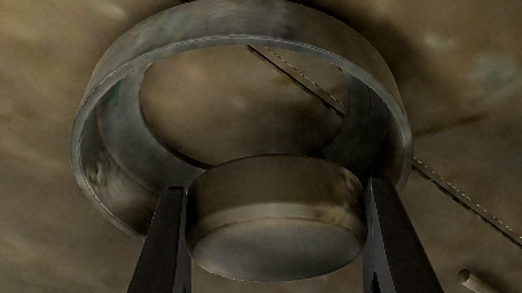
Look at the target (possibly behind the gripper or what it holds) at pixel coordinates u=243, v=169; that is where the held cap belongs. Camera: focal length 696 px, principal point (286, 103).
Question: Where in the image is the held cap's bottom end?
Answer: (275, 195)

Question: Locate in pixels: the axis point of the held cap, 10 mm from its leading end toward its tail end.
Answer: (276, 248)

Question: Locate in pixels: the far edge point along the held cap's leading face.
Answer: (273, 230)

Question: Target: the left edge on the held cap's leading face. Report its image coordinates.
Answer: (186, 197)

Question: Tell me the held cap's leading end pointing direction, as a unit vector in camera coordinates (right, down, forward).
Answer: [-0.04, -0.83, 0.55]

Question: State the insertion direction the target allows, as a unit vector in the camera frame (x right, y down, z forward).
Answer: [-0.03, -0.70, 0.72]

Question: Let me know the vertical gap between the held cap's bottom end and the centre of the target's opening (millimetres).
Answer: 5.6 mm

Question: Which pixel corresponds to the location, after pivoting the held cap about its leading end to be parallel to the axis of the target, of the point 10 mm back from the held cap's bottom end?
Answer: (275, 242)

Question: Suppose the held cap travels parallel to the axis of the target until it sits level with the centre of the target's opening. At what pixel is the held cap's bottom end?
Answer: (274, 171)

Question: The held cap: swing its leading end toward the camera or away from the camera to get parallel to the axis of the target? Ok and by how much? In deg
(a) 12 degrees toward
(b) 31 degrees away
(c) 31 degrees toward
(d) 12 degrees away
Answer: d

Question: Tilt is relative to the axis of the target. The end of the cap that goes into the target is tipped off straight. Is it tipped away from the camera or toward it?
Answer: toward

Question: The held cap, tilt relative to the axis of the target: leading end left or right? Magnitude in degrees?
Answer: left, 1 degree

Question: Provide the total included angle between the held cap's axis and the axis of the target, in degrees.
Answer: 12 degrees
